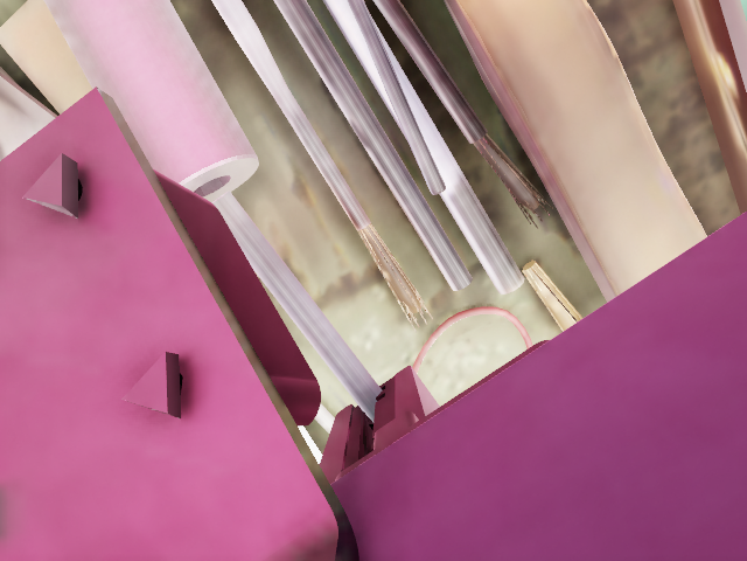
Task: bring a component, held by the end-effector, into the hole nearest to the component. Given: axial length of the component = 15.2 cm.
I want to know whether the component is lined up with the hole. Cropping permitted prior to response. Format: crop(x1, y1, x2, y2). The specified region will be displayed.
crop(170, 140, 350, 320)
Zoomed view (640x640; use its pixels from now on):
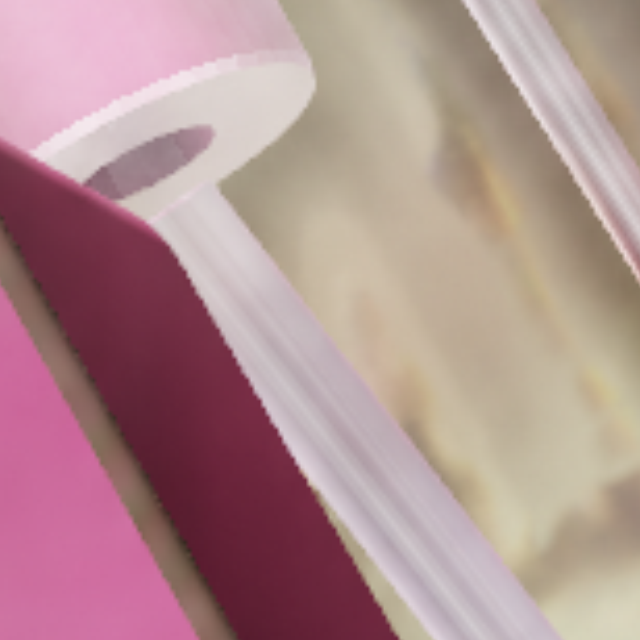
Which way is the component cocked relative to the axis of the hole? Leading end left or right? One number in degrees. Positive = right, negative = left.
-9
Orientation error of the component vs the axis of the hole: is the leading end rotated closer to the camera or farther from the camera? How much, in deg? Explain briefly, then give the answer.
If it were straight, the component would be seen about 75° from end-on
It's seen about 93° from end-on
Its rear end leans 93 - 75 = 18° farther from the camera, so its leading end points closer to the camera
Answer: Closer, 18°
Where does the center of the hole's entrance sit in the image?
[144, 167]
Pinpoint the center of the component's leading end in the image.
[167, 209]
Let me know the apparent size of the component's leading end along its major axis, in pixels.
104 px
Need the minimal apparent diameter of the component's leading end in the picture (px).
6 px
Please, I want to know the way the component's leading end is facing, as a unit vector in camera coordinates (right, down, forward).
[-0.58, -0.78, -0.26]
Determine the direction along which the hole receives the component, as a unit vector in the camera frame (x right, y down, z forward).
[-0.49, -0.87, 0.06]
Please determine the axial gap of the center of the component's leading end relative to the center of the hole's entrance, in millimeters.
2.5 mm
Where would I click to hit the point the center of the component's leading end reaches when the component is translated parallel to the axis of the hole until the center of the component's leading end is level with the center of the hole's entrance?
[141, 162]
